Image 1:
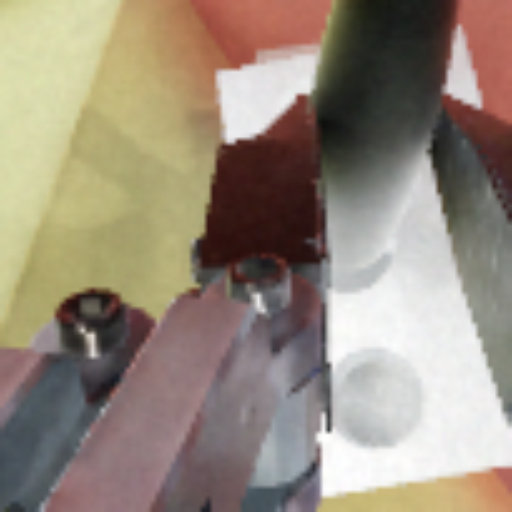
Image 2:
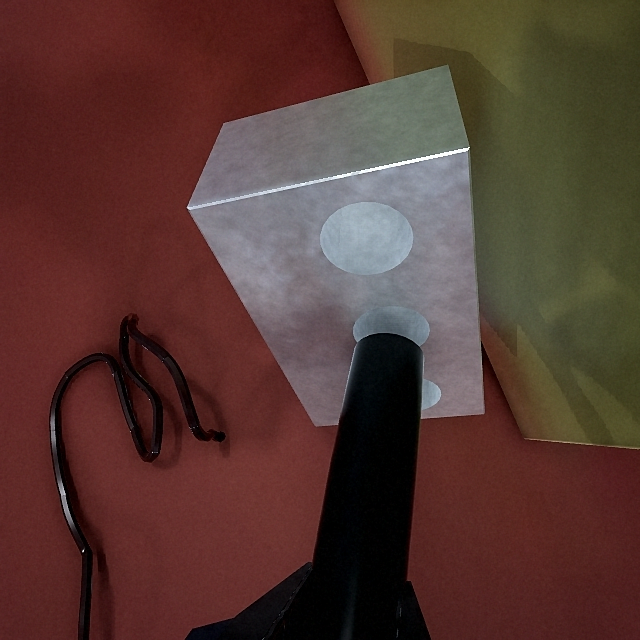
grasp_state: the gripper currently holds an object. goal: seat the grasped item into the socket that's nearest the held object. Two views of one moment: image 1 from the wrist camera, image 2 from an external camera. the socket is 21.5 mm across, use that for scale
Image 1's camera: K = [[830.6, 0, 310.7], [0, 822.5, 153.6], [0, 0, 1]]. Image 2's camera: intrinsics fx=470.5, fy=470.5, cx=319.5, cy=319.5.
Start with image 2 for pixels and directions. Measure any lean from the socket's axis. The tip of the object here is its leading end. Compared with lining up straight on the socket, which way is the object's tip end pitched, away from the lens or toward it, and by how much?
Toward the lens, 2°
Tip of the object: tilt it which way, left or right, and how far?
7° to the left
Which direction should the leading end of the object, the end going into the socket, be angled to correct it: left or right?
left
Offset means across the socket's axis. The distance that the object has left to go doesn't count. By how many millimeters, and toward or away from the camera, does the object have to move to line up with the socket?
3 mm toward the camera.
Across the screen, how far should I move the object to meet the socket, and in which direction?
1 mm to the right
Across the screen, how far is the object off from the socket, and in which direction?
1 mm to the left
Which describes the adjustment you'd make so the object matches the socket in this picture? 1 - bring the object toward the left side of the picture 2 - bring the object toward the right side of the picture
2
